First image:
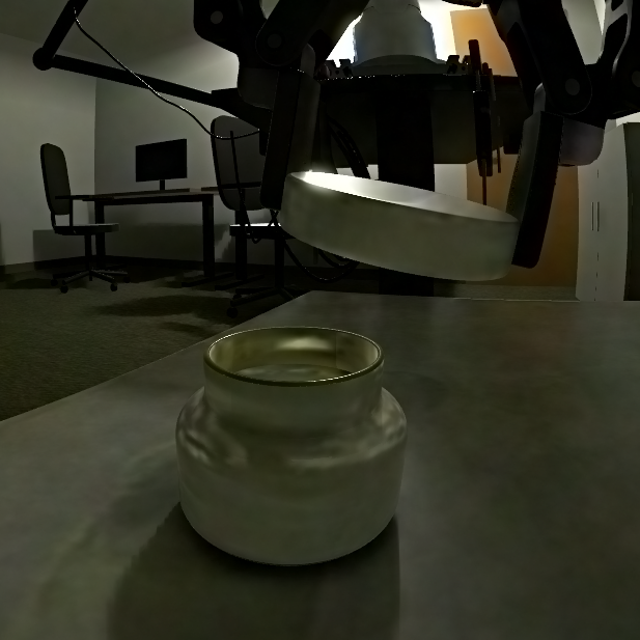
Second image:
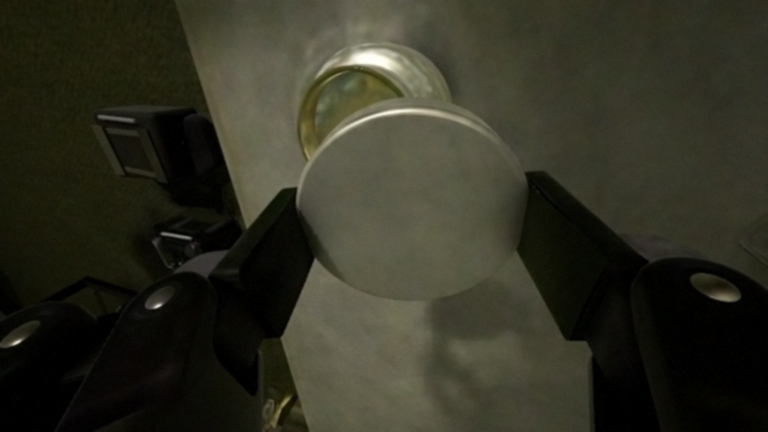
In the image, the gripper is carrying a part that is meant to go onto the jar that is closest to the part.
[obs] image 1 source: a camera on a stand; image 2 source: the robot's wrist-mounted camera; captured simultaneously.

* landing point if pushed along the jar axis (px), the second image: (426, 168)
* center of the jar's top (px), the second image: (353, 140)
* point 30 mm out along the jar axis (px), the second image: (320, 160)
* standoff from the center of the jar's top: 37 mm
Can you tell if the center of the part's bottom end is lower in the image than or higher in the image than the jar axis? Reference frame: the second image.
lower
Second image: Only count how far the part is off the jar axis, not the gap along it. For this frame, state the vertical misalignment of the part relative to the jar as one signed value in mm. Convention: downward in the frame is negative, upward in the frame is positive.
-10 mm
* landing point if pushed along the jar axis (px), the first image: (389, 371)
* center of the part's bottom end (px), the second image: (408, 204)
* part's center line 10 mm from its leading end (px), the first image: (402, 203)
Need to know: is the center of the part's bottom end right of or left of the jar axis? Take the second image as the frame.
right
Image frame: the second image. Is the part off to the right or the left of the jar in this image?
The right
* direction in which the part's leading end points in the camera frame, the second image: [0.08, -0.56, 0.82]
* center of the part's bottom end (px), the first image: (395, 240)
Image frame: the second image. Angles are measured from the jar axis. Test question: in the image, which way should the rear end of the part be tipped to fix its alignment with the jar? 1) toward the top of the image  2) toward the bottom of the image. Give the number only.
1
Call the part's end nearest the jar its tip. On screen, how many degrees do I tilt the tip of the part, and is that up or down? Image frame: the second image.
4.7°, down
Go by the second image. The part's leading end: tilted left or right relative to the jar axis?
left
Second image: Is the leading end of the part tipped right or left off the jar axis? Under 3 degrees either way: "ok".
left
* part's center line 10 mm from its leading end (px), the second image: (408, 223)
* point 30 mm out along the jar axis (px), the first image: (294, 258)
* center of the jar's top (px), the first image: (293, 349)
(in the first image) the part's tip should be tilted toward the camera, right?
yes
